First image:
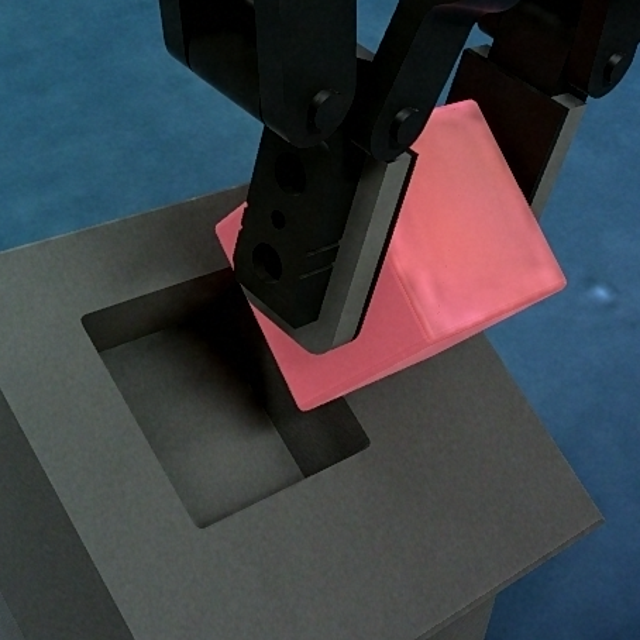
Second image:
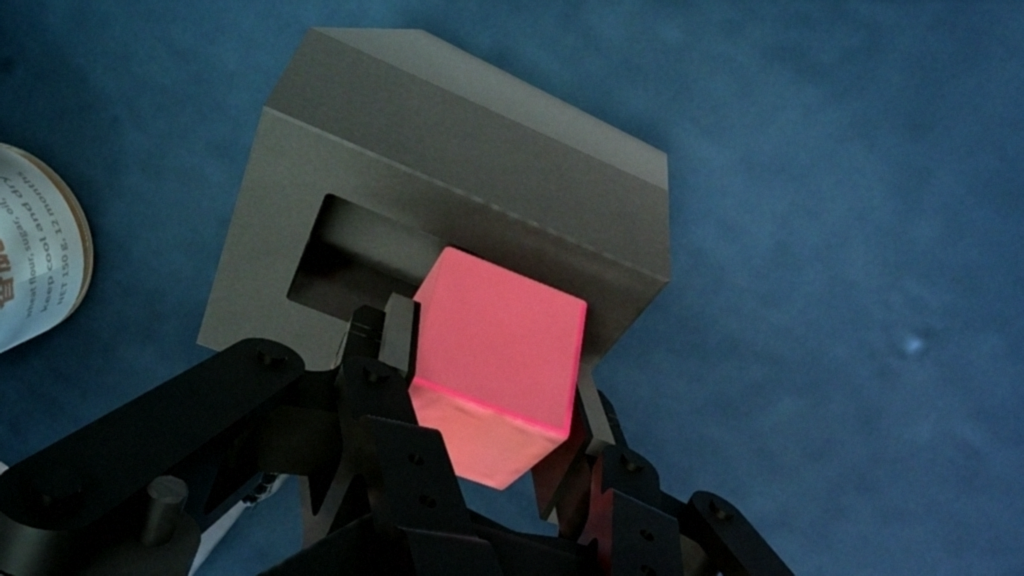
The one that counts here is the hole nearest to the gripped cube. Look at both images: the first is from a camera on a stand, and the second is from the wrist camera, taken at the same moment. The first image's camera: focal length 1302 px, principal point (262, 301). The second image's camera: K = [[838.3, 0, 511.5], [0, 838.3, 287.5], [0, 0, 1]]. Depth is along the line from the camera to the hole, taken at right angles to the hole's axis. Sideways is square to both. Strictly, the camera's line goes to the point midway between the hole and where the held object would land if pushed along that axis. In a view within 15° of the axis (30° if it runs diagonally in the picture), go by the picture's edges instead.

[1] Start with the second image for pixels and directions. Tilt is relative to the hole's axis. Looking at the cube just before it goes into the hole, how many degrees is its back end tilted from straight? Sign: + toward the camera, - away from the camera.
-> -8.7°
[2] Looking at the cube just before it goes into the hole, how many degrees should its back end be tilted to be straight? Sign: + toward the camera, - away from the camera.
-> +8.7°
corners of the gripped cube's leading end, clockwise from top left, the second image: (446, 242), (589, 300), (525, 365), (399, 318)
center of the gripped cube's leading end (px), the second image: (489, 309)
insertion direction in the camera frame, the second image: [0.11, -0.70, 0.70]
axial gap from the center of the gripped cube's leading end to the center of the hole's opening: 3.6 mm
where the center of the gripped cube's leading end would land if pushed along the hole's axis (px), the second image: (491, 299)
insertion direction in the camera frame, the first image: [-0.46, 0.49, 0.74]
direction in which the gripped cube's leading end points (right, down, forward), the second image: [0.16, -0.79, 0.59]
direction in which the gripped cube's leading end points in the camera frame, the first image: [-0.54, 0.36, 0.76]
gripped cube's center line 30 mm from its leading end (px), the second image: (465, 418)
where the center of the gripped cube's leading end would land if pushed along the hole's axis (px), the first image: (316, 303)
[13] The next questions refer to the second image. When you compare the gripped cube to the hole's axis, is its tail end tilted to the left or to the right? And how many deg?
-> left, 0.9°
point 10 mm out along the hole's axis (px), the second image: (372, 308)
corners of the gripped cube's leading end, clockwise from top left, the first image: (210, 227), (351, 186), (434, 355), (298, 414)
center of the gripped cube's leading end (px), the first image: (326, 293)
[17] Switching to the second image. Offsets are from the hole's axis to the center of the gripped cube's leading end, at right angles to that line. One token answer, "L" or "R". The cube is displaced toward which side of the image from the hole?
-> R
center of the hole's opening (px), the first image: (230, 383)
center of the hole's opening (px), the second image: (382, 279)
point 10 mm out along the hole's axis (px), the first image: (257, 356)
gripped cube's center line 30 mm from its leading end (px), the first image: (432, 226)
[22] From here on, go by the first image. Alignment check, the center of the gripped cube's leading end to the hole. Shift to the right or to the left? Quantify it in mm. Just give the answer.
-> left, 0.8 mm
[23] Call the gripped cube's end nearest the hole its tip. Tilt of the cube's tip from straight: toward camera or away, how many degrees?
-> Away, 2.0°
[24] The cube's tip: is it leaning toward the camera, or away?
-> away
